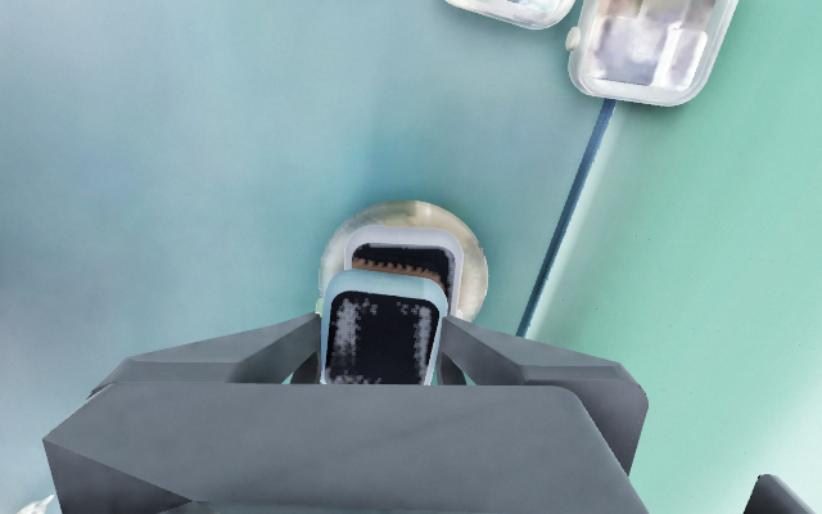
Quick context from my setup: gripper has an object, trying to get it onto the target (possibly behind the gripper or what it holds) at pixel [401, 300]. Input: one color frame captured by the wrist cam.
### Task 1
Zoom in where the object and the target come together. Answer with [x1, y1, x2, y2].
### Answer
[190, 160, 510, 480]
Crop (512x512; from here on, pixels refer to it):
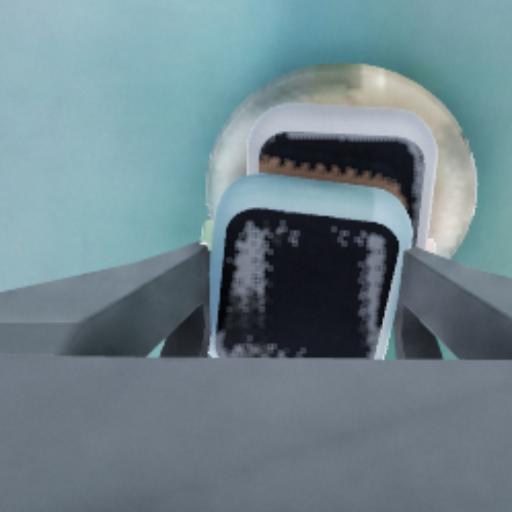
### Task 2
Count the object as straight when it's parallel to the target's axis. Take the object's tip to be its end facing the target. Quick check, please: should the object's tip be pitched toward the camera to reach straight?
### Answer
No
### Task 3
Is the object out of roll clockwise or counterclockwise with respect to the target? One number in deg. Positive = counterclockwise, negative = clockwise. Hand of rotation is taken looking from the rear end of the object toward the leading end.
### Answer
-6
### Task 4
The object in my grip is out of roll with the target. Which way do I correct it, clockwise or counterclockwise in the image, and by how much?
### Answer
Counterclockwise, by 6°.
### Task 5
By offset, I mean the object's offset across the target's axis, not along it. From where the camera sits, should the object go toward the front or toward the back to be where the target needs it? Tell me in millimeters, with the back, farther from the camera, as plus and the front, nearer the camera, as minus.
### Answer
-10.3 mm
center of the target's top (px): (338, 224)
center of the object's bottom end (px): (305, 271)
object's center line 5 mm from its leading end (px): (304, 286)
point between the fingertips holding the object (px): (305, 271)
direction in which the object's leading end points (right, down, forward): [-0.02, -0.46, 0.89]
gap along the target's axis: 1.7 mm
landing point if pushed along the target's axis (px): (305, 266)
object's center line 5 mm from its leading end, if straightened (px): (304, 286)
